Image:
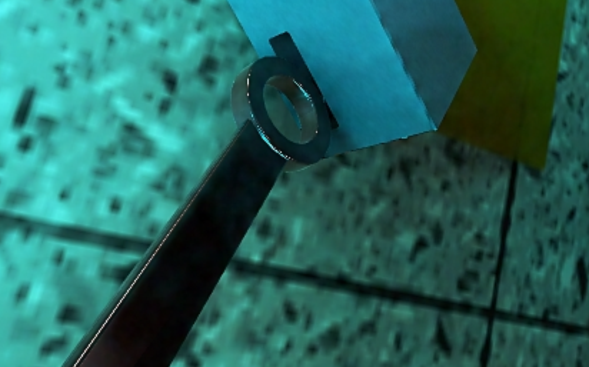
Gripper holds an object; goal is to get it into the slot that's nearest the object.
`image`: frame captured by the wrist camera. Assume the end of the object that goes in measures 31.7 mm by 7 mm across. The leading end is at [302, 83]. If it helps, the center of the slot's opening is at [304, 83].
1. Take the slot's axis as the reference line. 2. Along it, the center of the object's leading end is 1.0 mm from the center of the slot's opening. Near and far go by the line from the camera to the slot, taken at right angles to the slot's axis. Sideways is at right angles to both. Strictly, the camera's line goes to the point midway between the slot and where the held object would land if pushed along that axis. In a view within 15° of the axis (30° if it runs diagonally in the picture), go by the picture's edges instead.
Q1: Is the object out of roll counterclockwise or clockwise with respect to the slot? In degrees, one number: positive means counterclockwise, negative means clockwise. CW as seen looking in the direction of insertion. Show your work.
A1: Across its leading end, its midline runs from [287, 66] to [316, 101]
Matched to the slot, that would run from [290, 64] to [314, 102]
So it's rolled about 9° counterclockwise
So: 9

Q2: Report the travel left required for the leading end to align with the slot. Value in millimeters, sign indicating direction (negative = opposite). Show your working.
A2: Leading end at [302, 83], slot at [304, 83]
Gap along the axis ≈ 1.0 mm
Pushed straight in, it lands at [304, 82]
Its miss has a component of 1.0 px left
Scale that way ≈ 3.41 px/mm
Offset = 1.0 / 3.41 = 0.3 mm
So: -0.3

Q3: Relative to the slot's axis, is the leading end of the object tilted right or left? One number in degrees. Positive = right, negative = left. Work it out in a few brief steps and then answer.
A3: Leading end at [302, 83]
50 mm back along its center line: [229, 195]
If it were straight, that would be at [207, 180]
The difference has a component of 25.7 px right
At about 4.42 px/mm, that's 25.7 / 4.42 = 5.8 mm
Its tail end leans asin(5.8 / 50) = 7° that way, so its leading end points left
So: -7

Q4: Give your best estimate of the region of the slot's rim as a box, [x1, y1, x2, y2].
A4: [267, 30, 340, 133]

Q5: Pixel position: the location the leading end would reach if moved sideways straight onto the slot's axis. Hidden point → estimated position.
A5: [302, 85]
